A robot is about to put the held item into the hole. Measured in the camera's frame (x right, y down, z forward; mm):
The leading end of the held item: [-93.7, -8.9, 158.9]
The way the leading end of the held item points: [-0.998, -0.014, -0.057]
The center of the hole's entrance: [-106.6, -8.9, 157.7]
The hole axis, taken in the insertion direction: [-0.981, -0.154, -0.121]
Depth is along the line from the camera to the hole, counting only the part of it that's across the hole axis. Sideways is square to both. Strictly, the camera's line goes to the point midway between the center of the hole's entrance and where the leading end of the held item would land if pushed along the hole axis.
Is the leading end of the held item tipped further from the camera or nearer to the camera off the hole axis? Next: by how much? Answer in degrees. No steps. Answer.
4.0 degrees further
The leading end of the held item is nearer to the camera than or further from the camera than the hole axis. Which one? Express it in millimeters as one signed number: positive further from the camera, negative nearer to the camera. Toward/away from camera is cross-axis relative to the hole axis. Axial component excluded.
0
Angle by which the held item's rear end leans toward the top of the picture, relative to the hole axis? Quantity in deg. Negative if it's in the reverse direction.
8.0
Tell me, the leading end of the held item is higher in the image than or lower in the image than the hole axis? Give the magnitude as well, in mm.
2 mm higher
